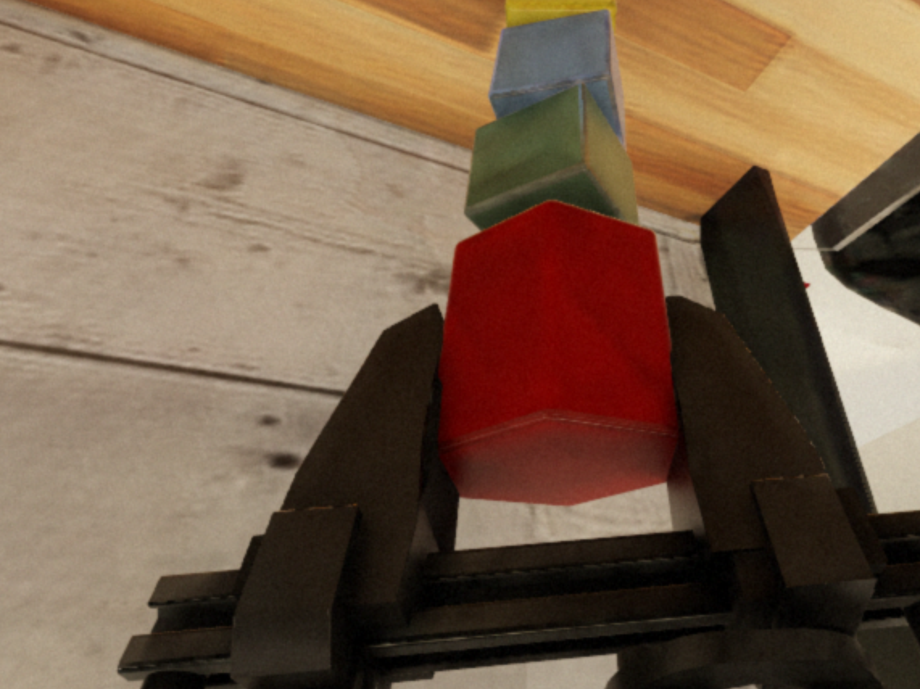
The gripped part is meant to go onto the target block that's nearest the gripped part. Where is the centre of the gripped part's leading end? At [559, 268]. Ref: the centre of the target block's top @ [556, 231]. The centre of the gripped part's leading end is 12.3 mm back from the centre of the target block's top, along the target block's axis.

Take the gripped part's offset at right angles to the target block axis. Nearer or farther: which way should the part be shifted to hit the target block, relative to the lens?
Farther
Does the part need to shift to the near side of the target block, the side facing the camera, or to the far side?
far
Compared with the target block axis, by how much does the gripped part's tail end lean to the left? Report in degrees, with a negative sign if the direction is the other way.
0
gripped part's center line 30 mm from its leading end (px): [565, 412]
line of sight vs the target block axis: 49°
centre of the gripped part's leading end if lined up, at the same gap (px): [557, 277]
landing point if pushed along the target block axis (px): [558, 223]
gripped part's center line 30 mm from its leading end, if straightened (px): [564, 411]
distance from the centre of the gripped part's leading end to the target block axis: 2.8 mm
